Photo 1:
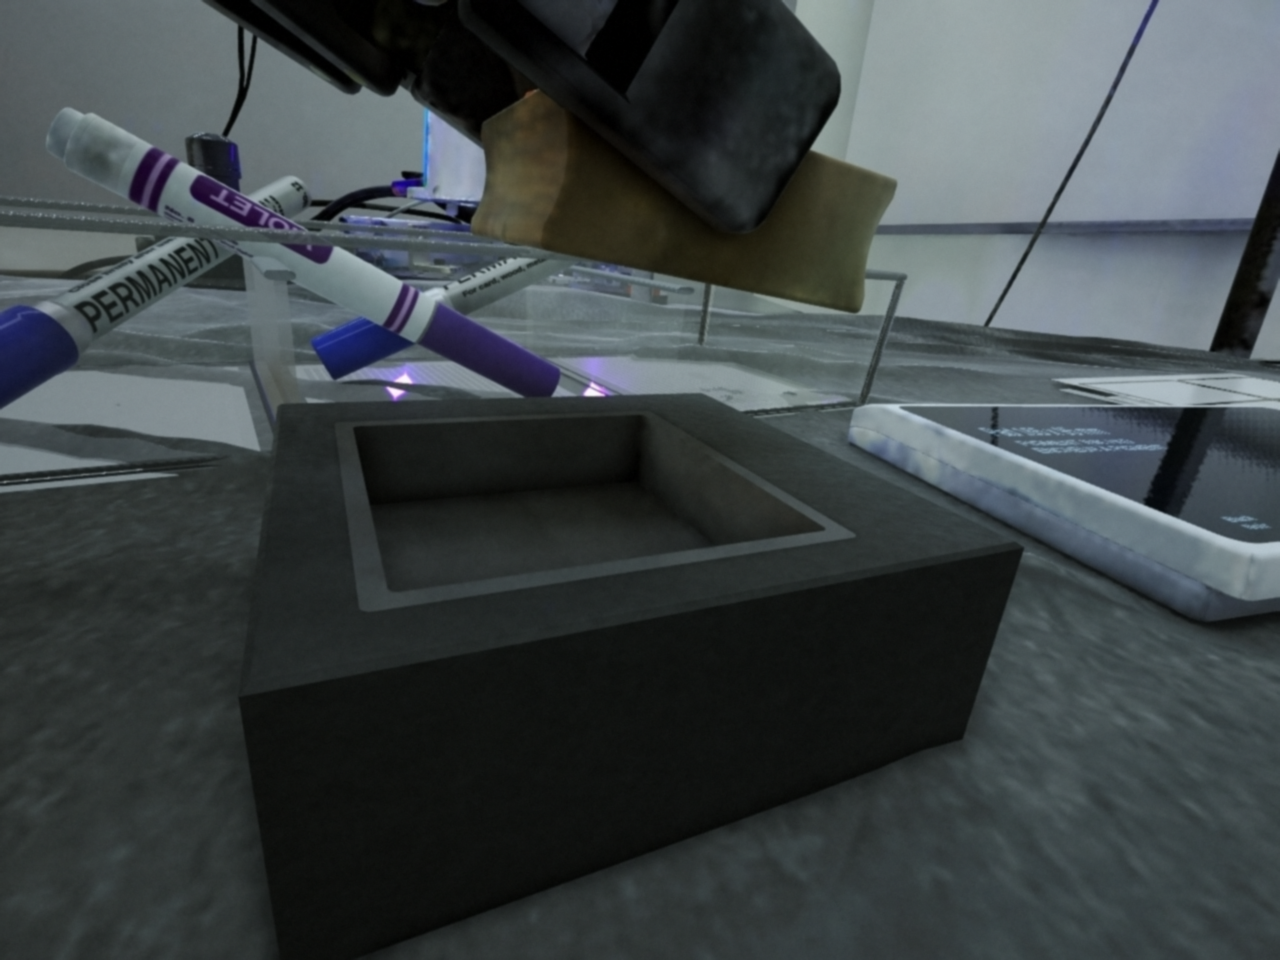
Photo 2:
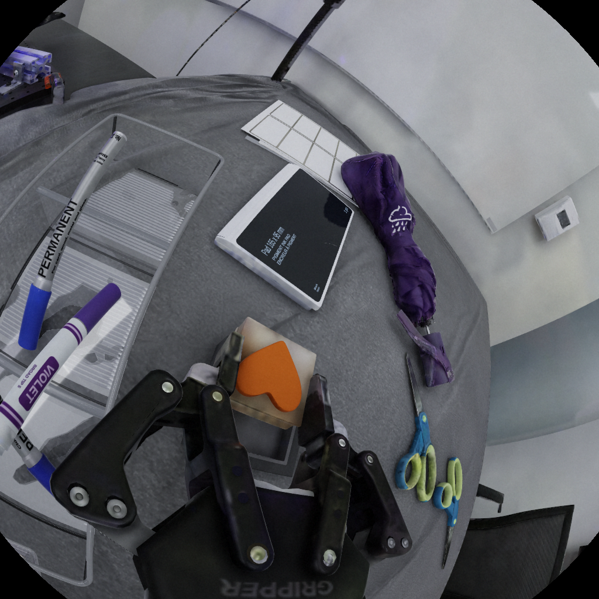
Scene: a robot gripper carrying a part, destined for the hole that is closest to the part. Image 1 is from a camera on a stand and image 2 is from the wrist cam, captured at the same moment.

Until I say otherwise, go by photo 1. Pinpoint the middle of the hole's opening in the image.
[561, 471]

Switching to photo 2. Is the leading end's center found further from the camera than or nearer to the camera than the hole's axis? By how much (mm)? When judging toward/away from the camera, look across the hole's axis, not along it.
nearer, 9 mm

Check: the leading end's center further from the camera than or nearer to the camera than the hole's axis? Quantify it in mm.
nearer, 9 mm

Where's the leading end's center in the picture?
[259, 379]

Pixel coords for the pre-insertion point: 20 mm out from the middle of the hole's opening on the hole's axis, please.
[274, 419]

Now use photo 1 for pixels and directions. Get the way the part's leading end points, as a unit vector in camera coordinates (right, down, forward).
[-0.19, 0.93, 0.30]

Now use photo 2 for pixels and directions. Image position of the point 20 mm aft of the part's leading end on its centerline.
[275, 370]

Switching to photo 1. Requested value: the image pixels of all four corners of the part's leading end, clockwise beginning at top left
[469, 234], [700, 281], [862, 315], [541, 249]

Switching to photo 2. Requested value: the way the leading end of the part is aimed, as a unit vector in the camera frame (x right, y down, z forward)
[-0.56, 0.47, 0.68]

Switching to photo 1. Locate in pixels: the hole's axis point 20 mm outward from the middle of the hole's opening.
[568, 324]

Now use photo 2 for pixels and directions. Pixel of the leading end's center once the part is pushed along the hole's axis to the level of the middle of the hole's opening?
[244, 383]

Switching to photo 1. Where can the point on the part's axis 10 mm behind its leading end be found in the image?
[657, 204]

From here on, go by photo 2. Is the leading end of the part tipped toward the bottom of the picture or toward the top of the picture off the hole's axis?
down

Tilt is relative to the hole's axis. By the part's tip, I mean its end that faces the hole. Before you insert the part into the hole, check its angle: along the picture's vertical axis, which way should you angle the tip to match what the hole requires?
Up

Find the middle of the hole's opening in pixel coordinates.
[260, 419]

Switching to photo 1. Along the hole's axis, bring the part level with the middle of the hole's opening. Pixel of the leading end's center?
[632, 426]

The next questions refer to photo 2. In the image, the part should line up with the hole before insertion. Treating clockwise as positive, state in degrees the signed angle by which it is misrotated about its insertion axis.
+2.6°

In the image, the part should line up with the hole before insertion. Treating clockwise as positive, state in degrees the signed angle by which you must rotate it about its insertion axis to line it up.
-2.6°

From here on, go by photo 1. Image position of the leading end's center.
[645, 270]

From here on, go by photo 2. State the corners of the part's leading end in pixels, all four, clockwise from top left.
[235, 328], [300, 362], [285, 430], [207, 398]

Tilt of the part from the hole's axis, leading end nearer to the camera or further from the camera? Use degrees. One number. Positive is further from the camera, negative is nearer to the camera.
-3.3

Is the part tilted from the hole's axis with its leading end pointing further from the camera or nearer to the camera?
nearer

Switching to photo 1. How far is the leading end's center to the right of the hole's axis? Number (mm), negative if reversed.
10

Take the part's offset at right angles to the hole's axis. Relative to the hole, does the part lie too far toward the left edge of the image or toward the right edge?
It lies too far toward the right edge.
